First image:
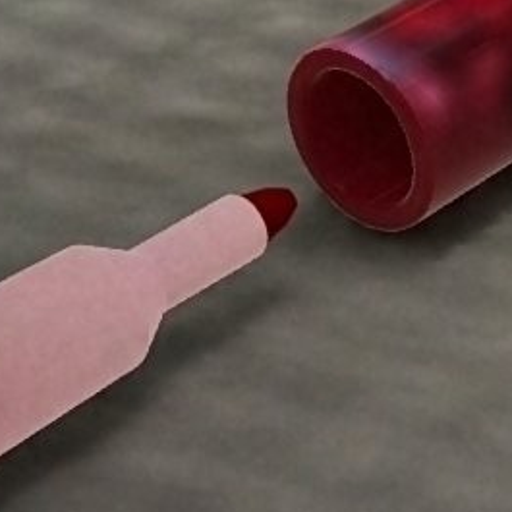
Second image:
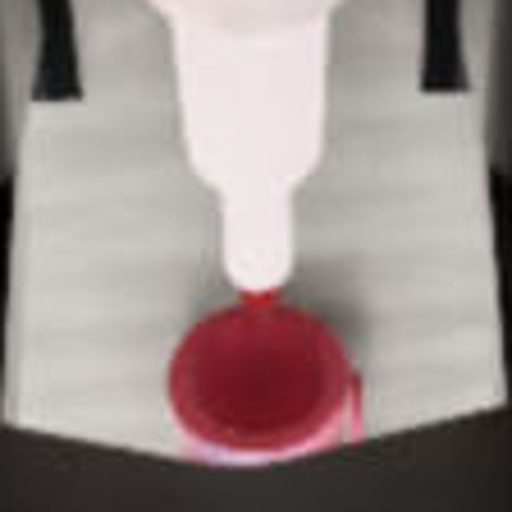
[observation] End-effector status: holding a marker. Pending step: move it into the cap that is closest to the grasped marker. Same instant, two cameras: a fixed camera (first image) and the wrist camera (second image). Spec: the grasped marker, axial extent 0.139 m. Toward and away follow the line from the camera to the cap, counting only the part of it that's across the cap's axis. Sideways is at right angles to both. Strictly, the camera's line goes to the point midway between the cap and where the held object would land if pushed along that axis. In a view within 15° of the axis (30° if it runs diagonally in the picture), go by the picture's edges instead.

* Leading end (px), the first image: x=288, y=198
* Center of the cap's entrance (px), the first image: x=355, y=141
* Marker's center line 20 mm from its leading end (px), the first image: x=91, y=313
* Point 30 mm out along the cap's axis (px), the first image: x=63, y=313
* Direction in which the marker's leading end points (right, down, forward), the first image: [0.67, -0.39, 0.63]
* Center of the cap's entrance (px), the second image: x=258, y=373
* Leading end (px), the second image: x=260, y=303
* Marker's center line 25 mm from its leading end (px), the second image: x=251, y=85
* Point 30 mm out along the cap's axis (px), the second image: x=245, y=122
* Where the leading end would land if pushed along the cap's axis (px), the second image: x=262, y=357
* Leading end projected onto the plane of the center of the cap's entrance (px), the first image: x=355, y=159
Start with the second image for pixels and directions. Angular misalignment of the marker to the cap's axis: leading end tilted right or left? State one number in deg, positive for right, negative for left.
-0.5
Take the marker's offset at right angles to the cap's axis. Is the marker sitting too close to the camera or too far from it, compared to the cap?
Too far
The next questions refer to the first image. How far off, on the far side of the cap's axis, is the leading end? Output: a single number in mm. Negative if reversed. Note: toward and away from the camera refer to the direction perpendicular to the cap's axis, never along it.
1.2
